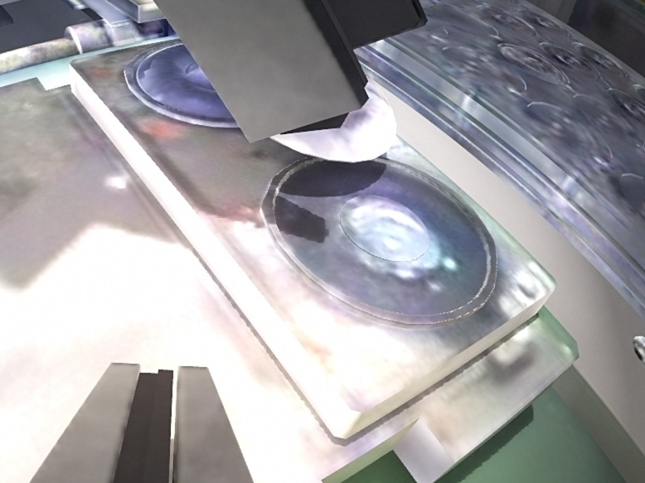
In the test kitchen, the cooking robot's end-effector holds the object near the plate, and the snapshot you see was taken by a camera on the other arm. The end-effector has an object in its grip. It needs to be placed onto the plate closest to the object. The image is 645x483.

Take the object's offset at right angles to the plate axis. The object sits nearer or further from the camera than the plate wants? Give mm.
Further, 3.1 mm.
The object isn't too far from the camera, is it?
Yes, it is.
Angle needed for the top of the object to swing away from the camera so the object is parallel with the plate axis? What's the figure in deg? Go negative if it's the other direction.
7
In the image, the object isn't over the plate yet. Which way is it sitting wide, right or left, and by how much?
Right, 2.1 mm
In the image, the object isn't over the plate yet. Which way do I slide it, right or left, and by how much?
Left, 2.1 mm
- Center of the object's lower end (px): x=306, y=88
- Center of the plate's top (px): x=287, y=139
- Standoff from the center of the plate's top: 12.7 mm
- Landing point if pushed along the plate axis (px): x=297, y=134
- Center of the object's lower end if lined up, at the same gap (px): x=296, y=92
